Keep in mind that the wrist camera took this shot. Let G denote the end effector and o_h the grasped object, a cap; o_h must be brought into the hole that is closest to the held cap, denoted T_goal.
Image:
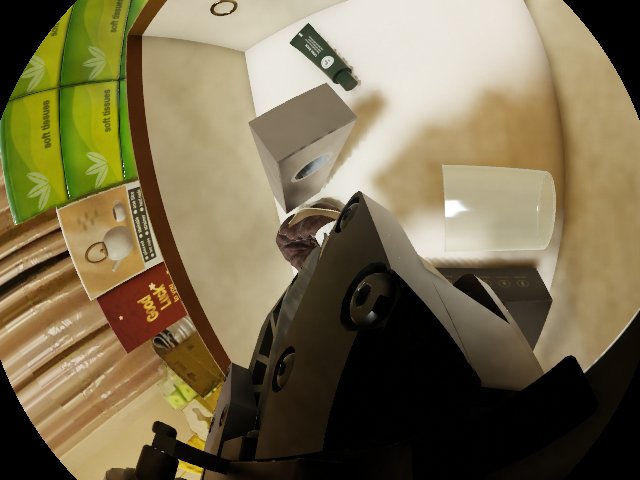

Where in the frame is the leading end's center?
(331, 230)

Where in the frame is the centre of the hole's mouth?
(312, 167)

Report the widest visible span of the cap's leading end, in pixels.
34 px

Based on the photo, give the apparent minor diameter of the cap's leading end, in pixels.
14 px

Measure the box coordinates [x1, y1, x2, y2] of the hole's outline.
[295, 154, 329, 179]

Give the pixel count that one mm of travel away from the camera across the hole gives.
0.5

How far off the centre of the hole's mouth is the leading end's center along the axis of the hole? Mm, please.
27.9 mm

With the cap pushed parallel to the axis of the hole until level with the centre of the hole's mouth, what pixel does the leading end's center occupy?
(295, 180)

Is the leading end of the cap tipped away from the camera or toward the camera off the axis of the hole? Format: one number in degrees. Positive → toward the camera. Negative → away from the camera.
-26.0

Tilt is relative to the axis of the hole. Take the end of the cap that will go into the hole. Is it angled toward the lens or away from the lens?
Away from the lens

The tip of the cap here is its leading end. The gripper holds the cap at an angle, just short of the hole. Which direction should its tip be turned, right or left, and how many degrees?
Left, 5.1 degrees
